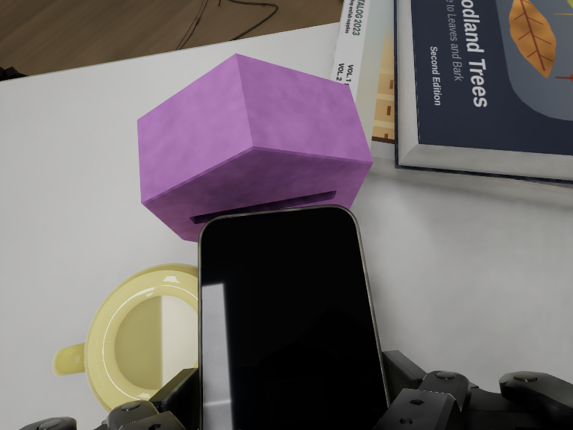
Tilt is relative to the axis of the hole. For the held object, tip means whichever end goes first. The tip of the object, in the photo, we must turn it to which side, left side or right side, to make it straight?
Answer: left
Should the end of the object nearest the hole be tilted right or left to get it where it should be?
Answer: left
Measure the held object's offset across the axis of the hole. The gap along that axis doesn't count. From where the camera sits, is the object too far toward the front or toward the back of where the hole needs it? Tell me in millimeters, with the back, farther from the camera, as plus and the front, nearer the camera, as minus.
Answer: -12.8 mm
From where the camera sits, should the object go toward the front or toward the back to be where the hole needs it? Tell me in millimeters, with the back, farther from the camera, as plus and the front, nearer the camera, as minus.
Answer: +12.8 mm
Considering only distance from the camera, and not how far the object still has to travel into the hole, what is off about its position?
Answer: It is too close to the camera
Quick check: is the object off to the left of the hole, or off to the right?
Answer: It's off to the right.
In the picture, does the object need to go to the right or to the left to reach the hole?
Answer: It needs to go to the left.
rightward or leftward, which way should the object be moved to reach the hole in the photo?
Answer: leftward
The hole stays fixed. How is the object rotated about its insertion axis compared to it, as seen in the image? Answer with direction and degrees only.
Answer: counterclockwise 2 degrees
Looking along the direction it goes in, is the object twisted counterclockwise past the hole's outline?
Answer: Yes.
